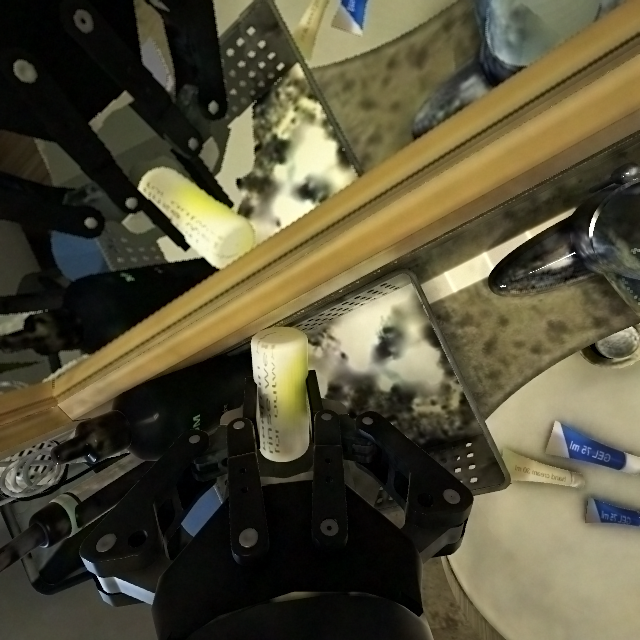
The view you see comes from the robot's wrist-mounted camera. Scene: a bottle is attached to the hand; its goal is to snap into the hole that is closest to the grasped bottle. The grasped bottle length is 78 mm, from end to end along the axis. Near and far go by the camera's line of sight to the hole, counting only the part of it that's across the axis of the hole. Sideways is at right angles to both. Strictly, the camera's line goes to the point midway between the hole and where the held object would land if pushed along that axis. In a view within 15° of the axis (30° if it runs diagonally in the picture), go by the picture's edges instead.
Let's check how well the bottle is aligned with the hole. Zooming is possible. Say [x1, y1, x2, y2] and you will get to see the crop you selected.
[140, 280, 390, 530]
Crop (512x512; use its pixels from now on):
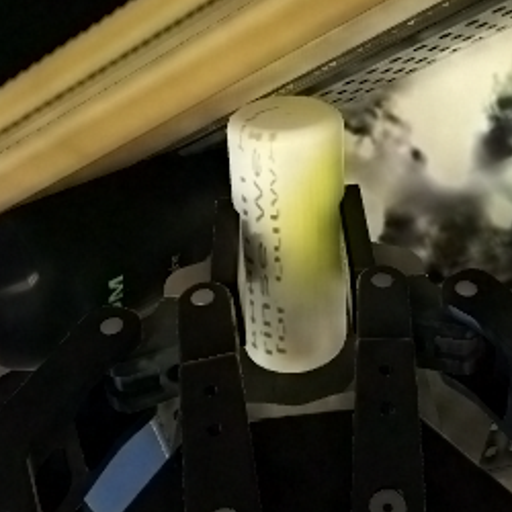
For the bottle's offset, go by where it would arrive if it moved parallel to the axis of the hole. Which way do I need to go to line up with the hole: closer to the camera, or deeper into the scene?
Deeper into the scene.
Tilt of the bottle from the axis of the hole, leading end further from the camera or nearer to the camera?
Further
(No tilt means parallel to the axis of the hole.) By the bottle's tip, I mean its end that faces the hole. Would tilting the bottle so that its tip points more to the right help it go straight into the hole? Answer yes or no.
yes
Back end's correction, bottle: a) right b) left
b
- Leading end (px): (295, 343)
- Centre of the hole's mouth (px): (317, 373)
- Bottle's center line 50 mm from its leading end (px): (286, 202)
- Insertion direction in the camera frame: [0.44, 0.85, 0.29]
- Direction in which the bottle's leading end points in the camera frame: [0.02, 0.93, 0.36]
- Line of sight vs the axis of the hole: 56°
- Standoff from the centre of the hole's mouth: 14.7 mm
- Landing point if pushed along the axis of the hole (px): (317, 378)
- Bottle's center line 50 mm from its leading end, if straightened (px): (215, 214)
